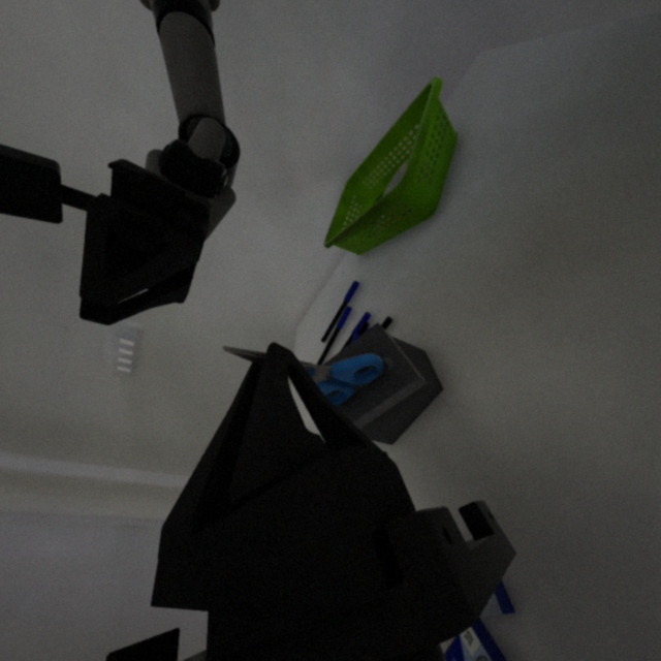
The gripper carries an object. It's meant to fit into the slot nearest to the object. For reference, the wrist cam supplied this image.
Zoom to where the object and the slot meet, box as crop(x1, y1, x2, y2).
crop(180, 290, 460, 570)
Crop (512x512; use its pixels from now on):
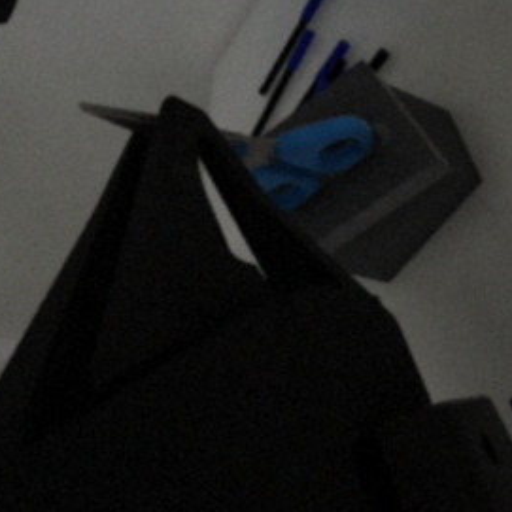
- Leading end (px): x=328, y=173
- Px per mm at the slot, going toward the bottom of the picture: 2.2
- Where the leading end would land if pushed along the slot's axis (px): x=331, y=174
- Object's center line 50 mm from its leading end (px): x=270, y=157
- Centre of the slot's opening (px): x=324, y=173
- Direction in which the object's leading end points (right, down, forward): [0.53, 0.29, 0.80]
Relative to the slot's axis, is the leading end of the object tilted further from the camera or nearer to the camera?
Nearer
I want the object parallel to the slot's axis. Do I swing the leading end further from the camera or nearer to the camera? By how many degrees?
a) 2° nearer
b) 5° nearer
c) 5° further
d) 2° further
c
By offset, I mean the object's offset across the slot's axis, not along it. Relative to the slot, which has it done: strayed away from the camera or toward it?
toward
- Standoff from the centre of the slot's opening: 4 mm
